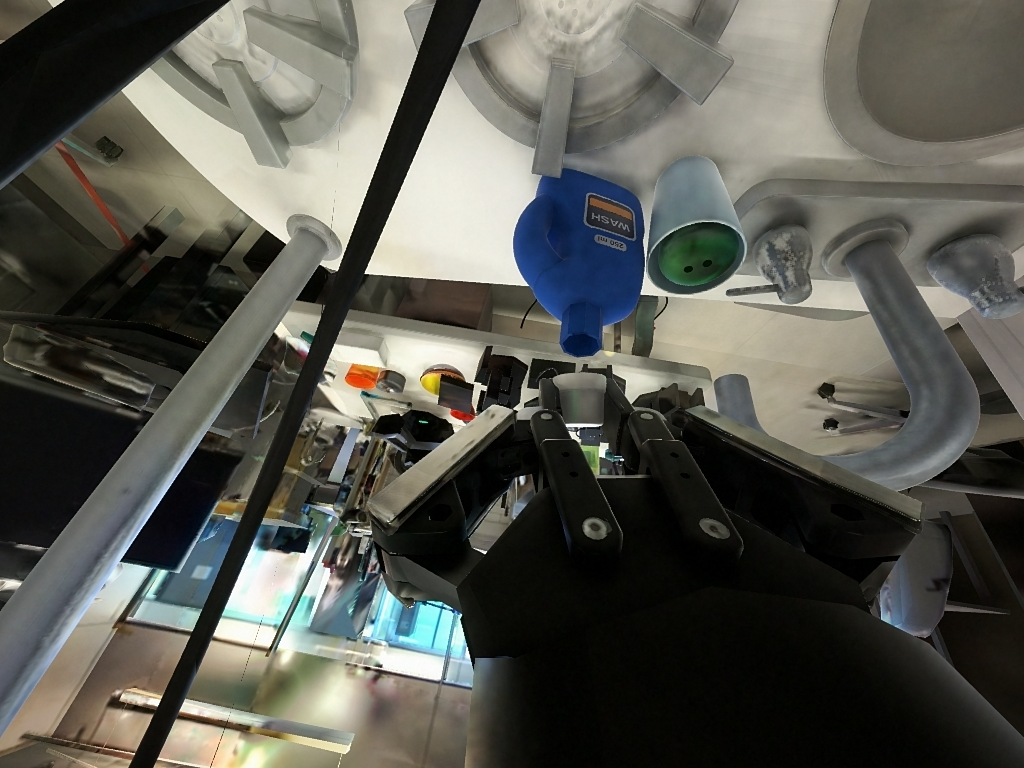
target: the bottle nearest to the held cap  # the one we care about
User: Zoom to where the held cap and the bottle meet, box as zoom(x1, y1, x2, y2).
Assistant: zoom(530, 330, 660, 460)
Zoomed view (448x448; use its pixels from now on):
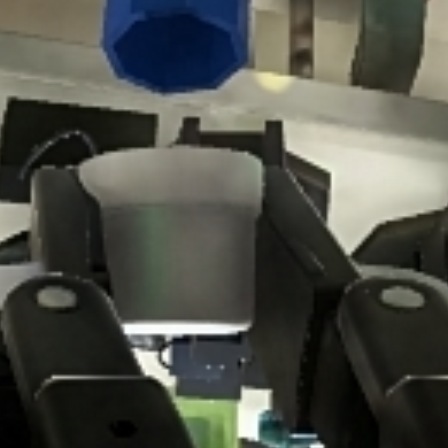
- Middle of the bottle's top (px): (174, 52)
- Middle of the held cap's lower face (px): (168, 165)
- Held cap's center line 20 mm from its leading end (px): (172, 308)
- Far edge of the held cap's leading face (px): (165, 183)
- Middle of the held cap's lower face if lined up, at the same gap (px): (170, 124)
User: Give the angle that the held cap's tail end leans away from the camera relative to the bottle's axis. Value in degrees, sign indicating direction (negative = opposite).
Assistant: +20
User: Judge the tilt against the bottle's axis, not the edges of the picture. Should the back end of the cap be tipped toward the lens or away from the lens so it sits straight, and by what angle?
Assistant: Toward the lens, 20°
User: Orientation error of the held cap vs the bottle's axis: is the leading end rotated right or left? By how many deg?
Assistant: Left, 5°
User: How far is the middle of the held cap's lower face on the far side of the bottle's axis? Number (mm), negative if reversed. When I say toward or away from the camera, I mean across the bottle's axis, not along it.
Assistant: +10.2
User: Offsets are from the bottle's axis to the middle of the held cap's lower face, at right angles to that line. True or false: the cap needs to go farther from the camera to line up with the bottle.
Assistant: False
